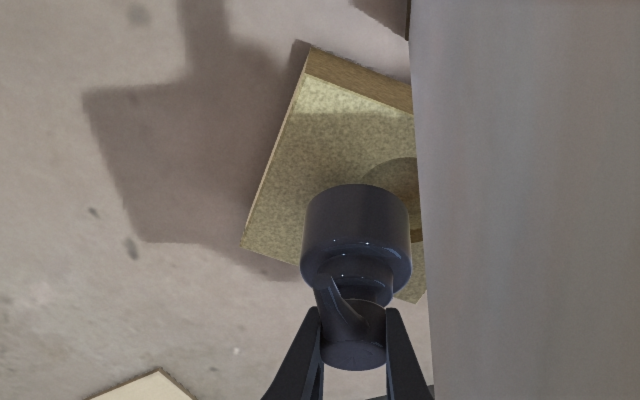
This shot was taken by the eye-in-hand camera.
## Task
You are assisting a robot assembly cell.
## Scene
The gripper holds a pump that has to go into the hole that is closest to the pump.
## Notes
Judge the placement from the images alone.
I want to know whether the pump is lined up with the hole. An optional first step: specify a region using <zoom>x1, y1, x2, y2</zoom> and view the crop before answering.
<zoom>140, 30, 490, 380</zoom>
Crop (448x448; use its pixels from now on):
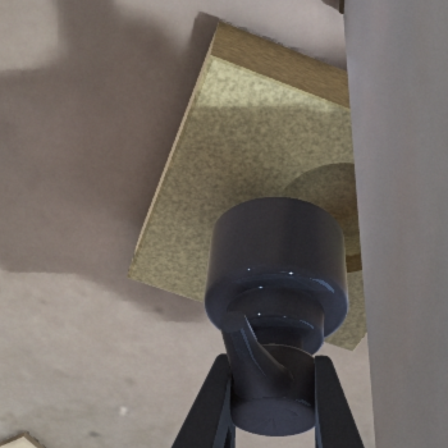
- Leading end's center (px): (276,242)
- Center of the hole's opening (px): (340,221)
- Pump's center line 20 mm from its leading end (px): (275,305)
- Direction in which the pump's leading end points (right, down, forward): [0.07, -0.74, 0.67]
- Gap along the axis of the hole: 16 mm
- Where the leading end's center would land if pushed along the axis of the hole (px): (277,208)
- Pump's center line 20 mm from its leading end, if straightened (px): (275,293)
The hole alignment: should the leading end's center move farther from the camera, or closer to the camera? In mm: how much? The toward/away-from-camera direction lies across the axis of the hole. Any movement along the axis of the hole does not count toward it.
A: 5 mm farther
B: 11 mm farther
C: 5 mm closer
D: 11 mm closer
A
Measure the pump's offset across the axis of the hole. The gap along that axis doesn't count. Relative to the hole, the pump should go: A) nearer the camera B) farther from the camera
B
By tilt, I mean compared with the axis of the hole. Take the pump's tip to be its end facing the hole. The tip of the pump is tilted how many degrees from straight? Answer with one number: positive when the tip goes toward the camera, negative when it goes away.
+12°
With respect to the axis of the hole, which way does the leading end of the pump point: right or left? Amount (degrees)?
1 degree right
